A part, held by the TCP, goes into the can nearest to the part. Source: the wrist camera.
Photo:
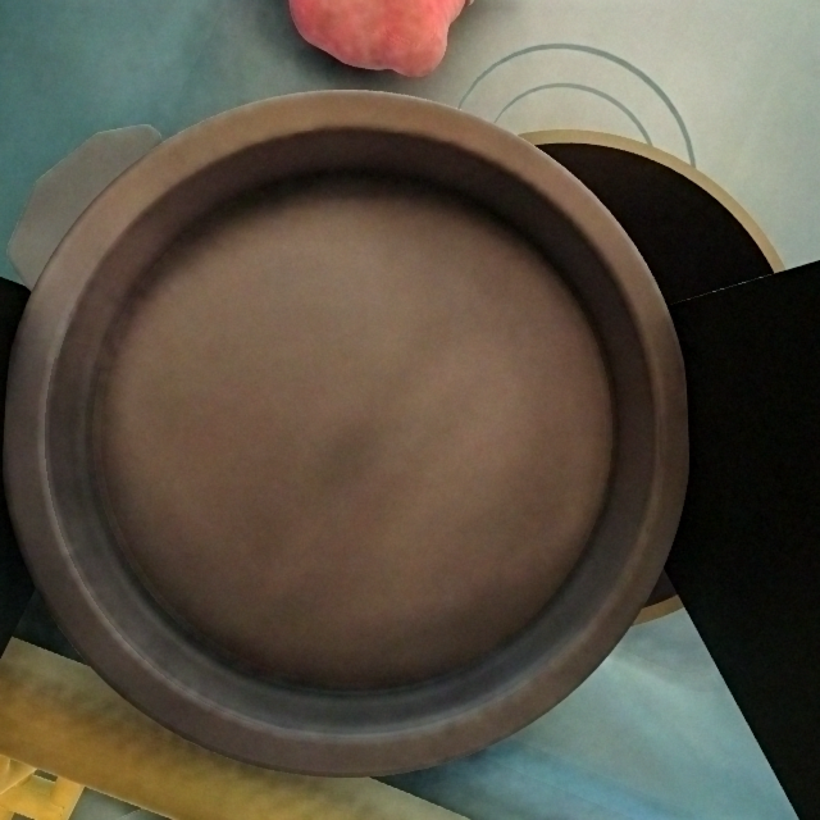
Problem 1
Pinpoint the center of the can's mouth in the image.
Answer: [583, 375]
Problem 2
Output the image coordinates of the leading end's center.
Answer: [367, 430]
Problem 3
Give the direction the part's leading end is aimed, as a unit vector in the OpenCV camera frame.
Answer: [-0.14, 0.01, 0.99]
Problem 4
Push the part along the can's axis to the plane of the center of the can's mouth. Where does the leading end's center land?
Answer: [365, 430]
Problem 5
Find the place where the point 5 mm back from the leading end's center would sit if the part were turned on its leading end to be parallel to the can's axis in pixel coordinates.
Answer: [369, 429]
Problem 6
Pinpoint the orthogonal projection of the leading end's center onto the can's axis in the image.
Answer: [600, 371]
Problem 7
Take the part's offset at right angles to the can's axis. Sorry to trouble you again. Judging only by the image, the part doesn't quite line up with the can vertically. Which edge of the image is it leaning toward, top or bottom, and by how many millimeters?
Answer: Bottom, 6.9 mm
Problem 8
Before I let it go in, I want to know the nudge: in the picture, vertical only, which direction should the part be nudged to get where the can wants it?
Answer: Up
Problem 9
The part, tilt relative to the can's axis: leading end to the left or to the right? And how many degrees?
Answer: Left, 1°
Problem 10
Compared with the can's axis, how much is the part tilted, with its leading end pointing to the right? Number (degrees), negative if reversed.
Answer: -1
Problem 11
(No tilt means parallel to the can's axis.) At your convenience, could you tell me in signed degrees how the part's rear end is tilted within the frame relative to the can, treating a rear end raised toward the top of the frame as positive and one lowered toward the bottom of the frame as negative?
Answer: -2°
